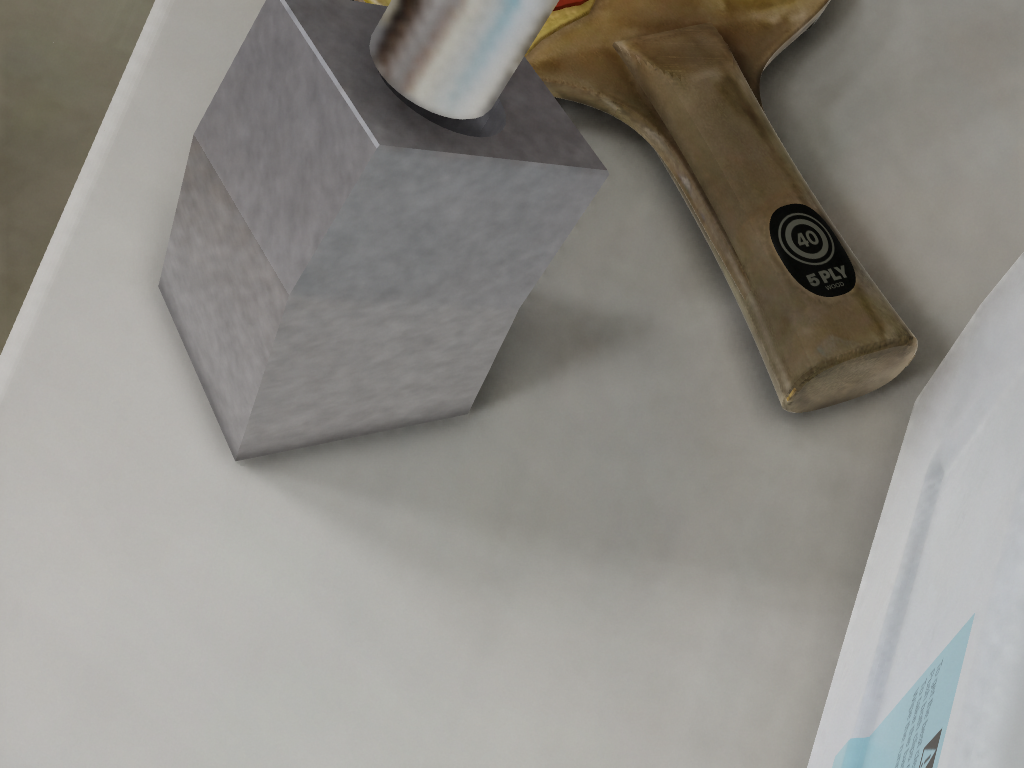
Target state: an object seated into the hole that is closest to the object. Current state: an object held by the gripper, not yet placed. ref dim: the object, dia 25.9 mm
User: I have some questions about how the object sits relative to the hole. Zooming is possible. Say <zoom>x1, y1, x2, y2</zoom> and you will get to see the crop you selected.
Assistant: <zoom>250, 0, 620, 370</zoom>
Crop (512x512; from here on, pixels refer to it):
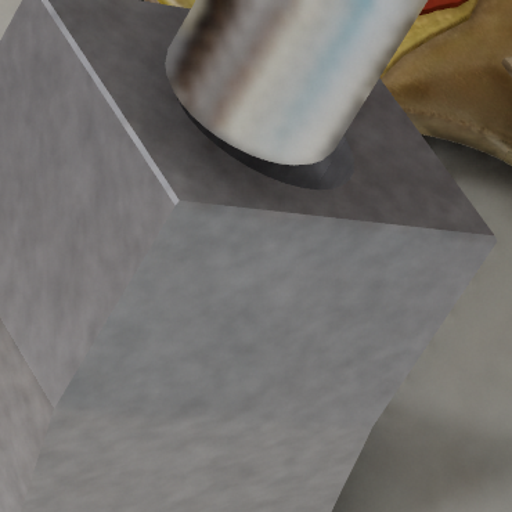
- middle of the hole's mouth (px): [264, 122]
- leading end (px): [247, 106]
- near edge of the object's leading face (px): [222, 146]
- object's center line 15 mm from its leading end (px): [299, 20]
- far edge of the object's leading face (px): [270, 69]
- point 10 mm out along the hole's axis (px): [298, 65]
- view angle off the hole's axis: 63.8°
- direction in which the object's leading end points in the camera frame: [-0.48, 0.69, 0.55]
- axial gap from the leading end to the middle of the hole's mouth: 5.7 mm
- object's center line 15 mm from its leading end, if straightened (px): [299, 18]
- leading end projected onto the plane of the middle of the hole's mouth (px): [227, 139]

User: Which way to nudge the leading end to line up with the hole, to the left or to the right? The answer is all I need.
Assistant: right

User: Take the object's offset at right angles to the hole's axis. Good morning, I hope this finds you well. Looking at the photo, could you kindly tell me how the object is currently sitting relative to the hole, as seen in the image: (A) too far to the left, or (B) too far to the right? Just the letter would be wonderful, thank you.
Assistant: A

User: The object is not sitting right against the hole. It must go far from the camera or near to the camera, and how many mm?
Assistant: Far from the camera, by 10.5 mm.

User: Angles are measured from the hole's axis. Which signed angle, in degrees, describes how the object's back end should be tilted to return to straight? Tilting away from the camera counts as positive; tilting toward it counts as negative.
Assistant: +2.0°

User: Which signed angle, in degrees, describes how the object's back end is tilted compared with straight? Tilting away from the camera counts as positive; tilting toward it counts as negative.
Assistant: -2.0°
